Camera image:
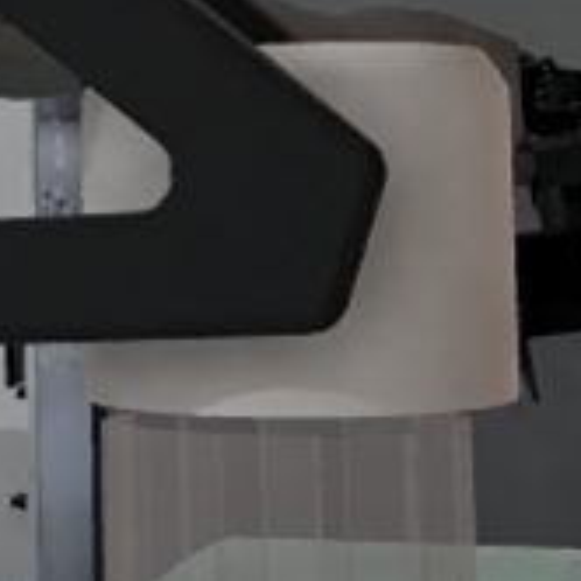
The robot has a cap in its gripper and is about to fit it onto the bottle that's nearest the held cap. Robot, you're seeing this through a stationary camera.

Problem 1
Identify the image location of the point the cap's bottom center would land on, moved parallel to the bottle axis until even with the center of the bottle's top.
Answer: (297, 422)
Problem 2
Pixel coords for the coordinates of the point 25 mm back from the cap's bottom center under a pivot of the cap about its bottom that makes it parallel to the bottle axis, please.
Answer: (288, 105)
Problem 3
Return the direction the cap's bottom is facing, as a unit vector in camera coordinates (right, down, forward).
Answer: [0.02, 0.99, -0.12]
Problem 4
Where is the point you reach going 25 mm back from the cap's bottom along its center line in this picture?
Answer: (286, 105)
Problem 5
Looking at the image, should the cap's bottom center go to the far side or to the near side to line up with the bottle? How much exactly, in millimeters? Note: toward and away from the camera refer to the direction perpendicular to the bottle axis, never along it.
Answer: Unclear from this view: somewhere between 0.0 mm and 16.0 mm to the far side. A closer look or another angle would help.
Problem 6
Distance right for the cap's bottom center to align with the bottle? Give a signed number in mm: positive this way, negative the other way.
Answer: -1.0
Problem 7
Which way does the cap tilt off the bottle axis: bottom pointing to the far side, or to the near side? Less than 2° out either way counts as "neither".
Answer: neither
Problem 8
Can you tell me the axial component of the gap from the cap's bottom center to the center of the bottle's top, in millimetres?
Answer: 2.3 mm
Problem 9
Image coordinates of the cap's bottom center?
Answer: (296, 394)
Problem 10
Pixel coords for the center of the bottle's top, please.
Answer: (285, 419)
